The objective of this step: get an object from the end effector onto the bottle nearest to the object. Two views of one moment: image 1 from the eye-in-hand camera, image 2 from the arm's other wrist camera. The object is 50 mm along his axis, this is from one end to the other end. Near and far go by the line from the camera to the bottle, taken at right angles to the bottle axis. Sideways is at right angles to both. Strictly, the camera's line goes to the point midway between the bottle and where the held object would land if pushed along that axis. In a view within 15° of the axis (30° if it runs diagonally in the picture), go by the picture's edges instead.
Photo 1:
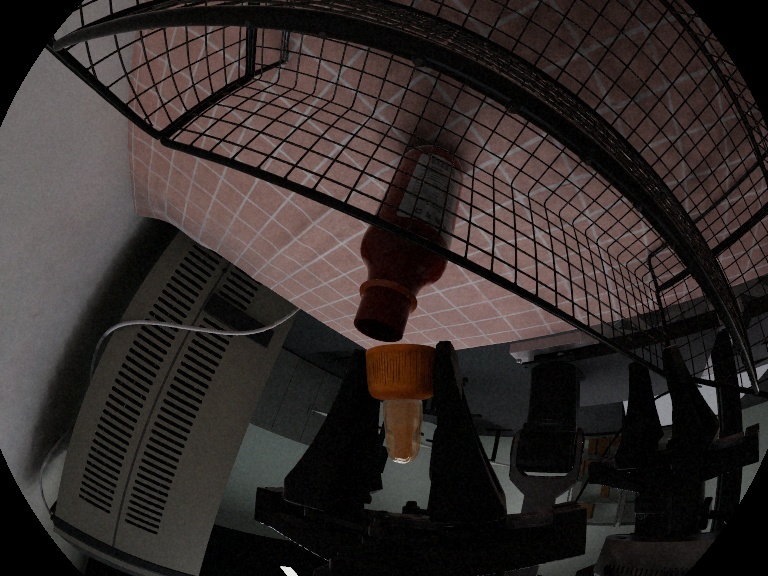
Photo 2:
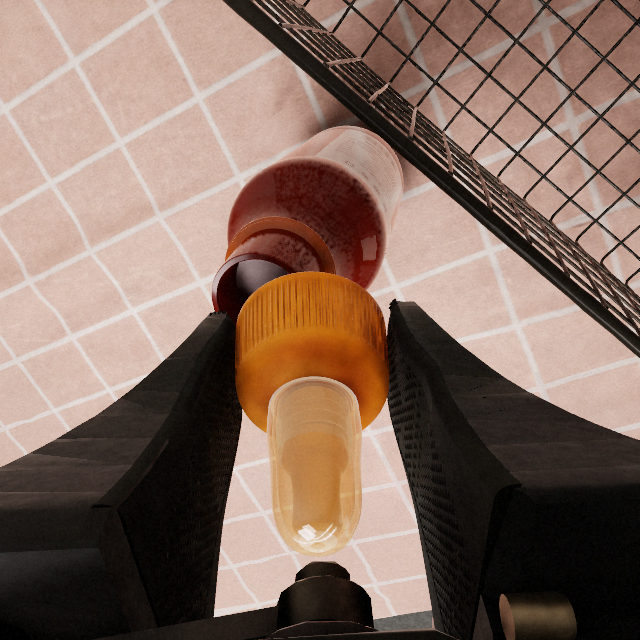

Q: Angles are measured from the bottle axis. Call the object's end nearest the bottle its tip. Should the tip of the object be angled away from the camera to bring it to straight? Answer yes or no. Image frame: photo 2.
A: yes
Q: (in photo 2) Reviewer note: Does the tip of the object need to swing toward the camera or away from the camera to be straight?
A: The tip needs to swing 5.0° away from the camera.
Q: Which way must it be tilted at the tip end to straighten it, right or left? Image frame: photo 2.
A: right
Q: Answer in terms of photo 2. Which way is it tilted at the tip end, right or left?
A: left
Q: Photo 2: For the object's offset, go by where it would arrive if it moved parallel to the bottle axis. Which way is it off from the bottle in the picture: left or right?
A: Right
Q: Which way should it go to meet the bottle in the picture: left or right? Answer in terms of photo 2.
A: Left
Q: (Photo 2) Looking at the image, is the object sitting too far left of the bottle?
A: No
